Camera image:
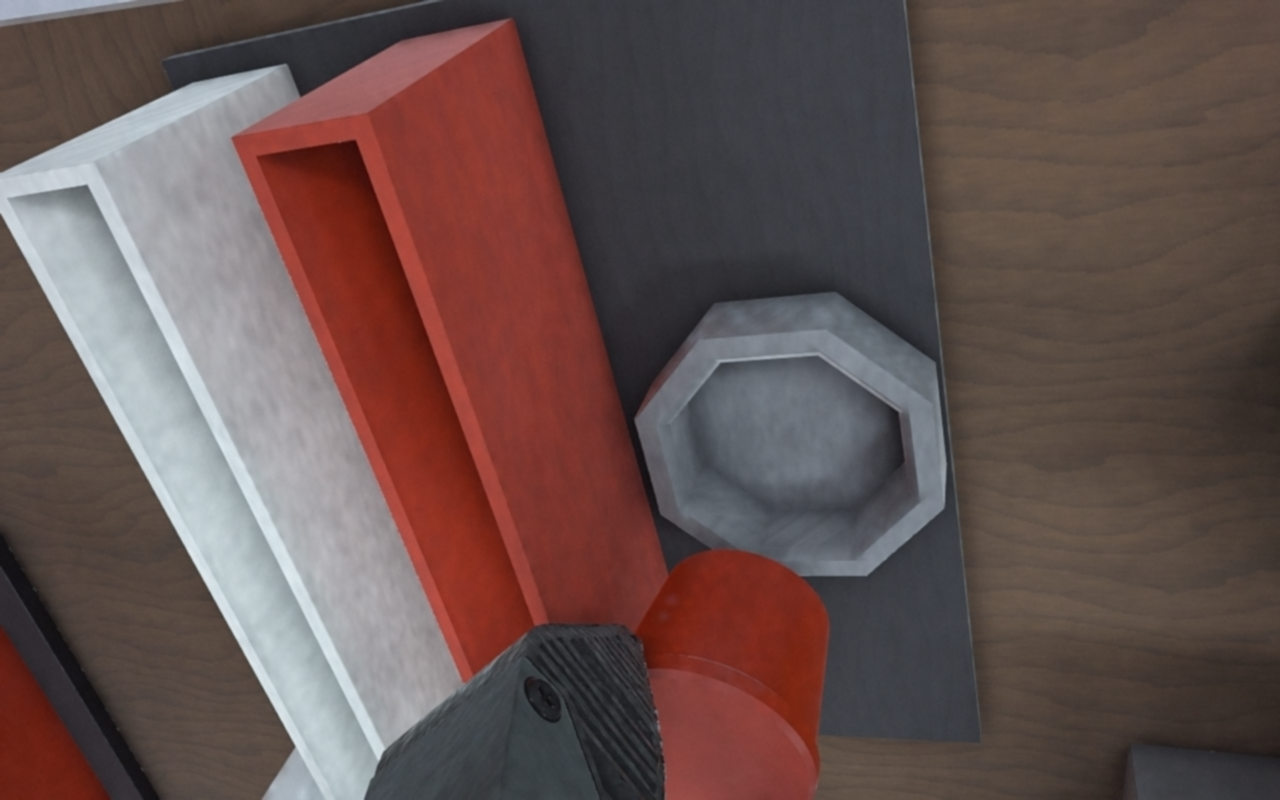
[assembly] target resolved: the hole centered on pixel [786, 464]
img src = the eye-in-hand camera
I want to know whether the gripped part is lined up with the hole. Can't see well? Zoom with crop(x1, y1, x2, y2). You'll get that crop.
crop(320, 60, 1060, 800)
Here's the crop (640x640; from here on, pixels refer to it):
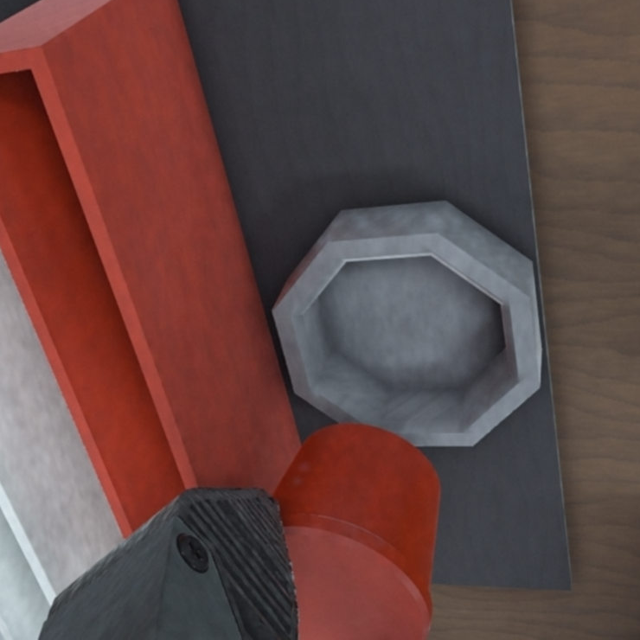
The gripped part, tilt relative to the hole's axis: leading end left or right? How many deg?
right, 3°
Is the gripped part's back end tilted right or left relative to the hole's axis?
left
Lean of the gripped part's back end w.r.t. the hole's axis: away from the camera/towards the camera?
away
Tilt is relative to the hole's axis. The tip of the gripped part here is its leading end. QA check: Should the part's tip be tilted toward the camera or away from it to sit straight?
The tip should be tilted 3° away from the camera.
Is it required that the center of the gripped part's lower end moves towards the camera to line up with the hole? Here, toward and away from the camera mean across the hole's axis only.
yes
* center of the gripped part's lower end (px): (367, 477)
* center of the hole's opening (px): (403, 349)
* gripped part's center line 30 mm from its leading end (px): (330, 587)
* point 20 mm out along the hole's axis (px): (387, 409)
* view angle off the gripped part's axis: 48°
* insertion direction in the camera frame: [0.26, -0.53, 0.81]
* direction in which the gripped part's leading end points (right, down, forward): [0.32, -0.56, 0.77]
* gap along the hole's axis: 11 mm
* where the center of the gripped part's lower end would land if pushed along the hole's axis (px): (376, 443)
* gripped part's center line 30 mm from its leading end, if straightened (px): (339, 585)
